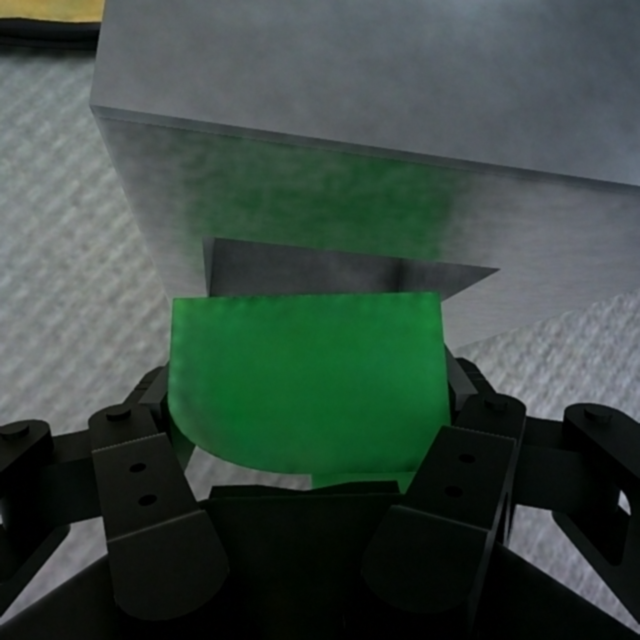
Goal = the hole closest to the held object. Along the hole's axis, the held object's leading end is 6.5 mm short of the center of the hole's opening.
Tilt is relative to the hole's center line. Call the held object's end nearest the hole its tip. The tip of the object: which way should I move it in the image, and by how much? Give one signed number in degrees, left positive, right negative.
-4°
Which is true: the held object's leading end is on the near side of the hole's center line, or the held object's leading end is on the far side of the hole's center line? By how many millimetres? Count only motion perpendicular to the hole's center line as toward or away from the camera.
17 mm to the far side
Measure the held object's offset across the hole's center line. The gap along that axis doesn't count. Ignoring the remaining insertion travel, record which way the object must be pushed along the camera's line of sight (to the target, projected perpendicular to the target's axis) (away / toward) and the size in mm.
Toward, 17 mm
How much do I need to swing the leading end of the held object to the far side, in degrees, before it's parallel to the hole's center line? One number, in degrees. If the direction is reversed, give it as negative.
-3
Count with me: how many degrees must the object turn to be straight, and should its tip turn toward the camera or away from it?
3 degrees, toward the camera.
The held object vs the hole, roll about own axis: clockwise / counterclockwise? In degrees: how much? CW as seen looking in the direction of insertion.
12 deg counterclockwise
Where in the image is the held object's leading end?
(310, 327)
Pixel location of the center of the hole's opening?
(327, 292)
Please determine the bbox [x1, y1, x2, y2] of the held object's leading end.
[172, 291, 440, 351]
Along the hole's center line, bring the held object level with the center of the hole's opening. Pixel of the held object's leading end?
(311, 306)
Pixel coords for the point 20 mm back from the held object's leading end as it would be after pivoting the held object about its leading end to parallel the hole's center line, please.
(306, 396)
